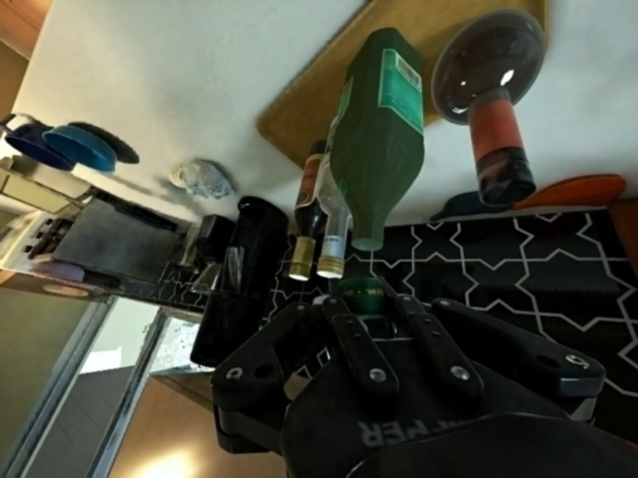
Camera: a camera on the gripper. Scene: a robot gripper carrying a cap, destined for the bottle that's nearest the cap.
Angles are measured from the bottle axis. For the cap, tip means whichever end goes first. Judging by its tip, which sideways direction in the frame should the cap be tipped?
Right
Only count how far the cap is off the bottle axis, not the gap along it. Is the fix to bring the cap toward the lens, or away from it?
Away from the lens, 9.4 mm.
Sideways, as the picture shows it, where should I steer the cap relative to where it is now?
Further right
